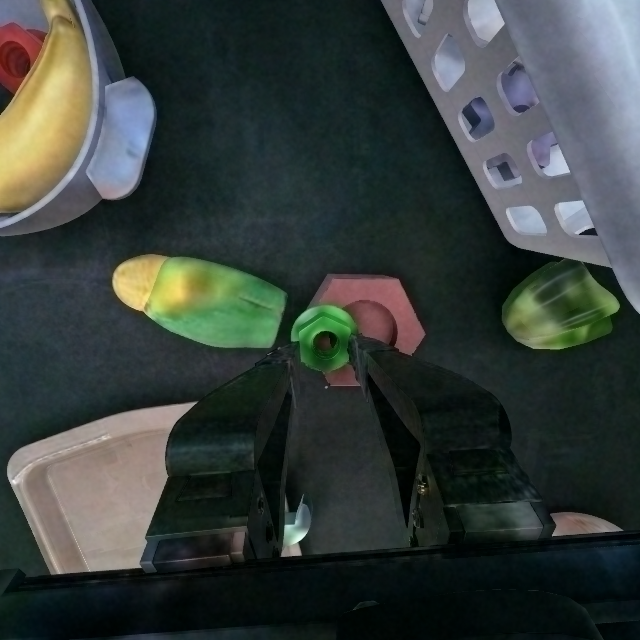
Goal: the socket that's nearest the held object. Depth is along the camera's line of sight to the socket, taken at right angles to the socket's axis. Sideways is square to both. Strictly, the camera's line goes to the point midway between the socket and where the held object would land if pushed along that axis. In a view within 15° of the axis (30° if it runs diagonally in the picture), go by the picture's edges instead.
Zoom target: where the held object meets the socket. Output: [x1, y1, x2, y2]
[210, 200, 470, 460]
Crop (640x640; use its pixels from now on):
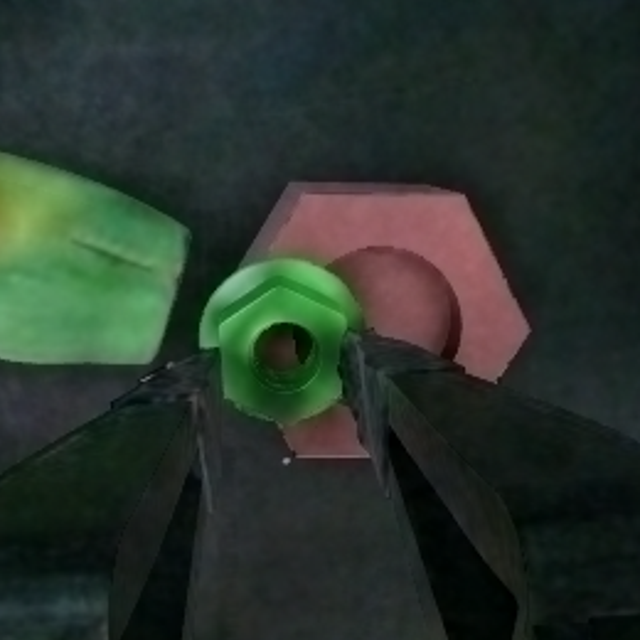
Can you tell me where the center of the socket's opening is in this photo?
(378, 330)
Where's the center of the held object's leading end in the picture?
(282, 340)
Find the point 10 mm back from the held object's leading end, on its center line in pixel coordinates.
(283, 352)
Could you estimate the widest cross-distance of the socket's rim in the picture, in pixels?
170 px
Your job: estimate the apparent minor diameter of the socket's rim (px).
161 px
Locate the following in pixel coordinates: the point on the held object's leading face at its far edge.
(321, 410)
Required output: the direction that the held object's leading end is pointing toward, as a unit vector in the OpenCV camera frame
[-0.01, -0.17, 0.98]
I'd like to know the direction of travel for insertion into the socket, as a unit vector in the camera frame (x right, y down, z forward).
[-0.06, -0.20, 0.98]
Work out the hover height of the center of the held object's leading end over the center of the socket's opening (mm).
1 mm
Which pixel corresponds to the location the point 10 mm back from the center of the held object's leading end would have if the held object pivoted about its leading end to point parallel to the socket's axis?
(286, 354)
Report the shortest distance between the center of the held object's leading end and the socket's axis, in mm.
19 mm
